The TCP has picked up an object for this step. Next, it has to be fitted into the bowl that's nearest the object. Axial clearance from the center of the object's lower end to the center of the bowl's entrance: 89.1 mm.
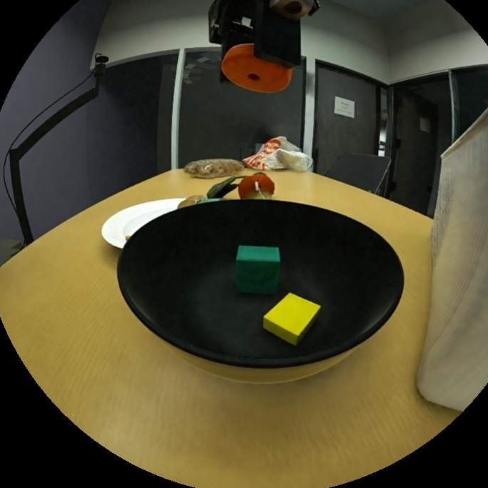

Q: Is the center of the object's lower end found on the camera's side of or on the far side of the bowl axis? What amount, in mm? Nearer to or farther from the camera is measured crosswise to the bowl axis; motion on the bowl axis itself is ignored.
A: Camera's side, 9.0 mm

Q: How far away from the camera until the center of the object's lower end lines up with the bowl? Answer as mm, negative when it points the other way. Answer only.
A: 9.0

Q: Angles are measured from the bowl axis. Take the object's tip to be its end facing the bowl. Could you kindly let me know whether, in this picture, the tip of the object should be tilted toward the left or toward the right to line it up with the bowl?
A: The tip should be tilted toward the right.

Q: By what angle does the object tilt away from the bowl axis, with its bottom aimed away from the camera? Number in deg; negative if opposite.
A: -10

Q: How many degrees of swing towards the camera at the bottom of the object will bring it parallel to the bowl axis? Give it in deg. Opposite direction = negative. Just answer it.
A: -10

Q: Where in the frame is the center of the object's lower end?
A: (253, 77)

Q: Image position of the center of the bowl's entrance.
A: (262, 232)

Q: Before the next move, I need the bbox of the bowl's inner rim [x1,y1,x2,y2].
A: [121, 199, 399, 359]

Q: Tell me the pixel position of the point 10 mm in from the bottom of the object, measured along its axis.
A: (259, 63)

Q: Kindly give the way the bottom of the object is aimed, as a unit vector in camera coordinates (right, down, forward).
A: [-0.27, 0.95, 0.15]

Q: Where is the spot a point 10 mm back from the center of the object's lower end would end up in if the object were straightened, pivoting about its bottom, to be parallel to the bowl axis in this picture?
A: (254, 61)

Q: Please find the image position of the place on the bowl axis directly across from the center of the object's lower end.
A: (269, 83)

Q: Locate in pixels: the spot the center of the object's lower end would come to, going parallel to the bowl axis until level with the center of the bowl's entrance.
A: (248, 238)
